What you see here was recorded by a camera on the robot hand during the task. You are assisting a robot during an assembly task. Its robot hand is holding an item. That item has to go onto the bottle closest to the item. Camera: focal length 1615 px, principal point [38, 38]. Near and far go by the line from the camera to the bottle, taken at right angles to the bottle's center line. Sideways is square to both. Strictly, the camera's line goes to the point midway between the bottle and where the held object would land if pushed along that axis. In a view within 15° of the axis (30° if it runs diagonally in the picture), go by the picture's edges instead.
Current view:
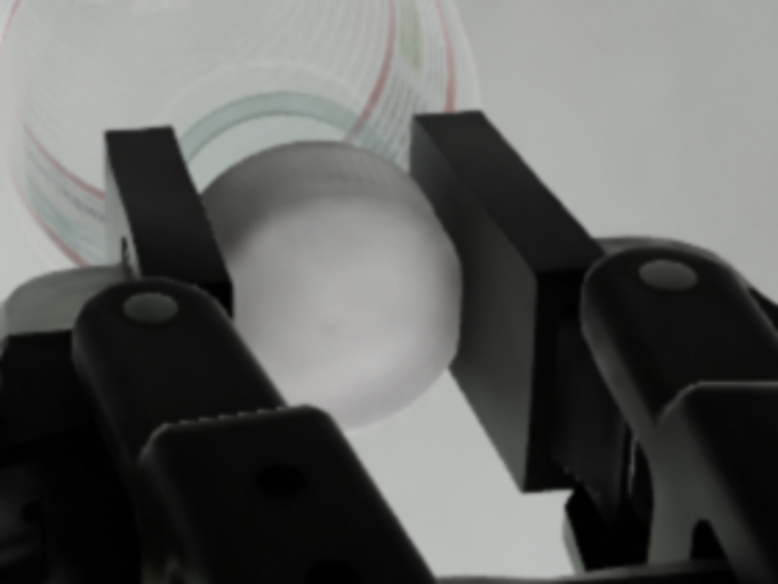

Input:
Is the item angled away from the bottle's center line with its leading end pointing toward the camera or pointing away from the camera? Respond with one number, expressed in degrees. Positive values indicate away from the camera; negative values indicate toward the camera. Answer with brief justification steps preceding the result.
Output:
If it were straight, the item would be seen about 25° from end-on
It's seen about 31° from end-on
Its tail end leans 31 - 25 = 6° away from the camera, so its leading end points toward the camera
Final answer: -6
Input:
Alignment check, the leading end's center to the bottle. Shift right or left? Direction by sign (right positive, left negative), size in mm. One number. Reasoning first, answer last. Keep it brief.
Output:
Leading end at [305, 265], bottle at [279, 220]
Gap along the axis ≈ 12.9 mm
Pushed straight on, it lands at [284, 218]
Its miss has a component of 4.7 px right
Scale that way ≈ 9.27 px/mm
Offset = 4.7 / 9.27 = 0.5 mm
Final answer: -0.5
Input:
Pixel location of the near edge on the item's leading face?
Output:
[254, 153]
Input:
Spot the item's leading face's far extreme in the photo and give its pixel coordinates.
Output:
[354, 372]
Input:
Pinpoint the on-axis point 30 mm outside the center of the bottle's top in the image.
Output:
[335, 342]
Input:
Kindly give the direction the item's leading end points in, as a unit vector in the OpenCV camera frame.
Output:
[-0.06, -0.34, 0.94]
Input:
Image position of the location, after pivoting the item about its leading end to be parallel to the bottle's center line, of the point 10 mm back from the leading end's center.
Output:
[325, 307]
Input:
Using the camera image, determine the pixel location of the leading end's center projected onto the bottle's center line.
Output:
[301, 267]
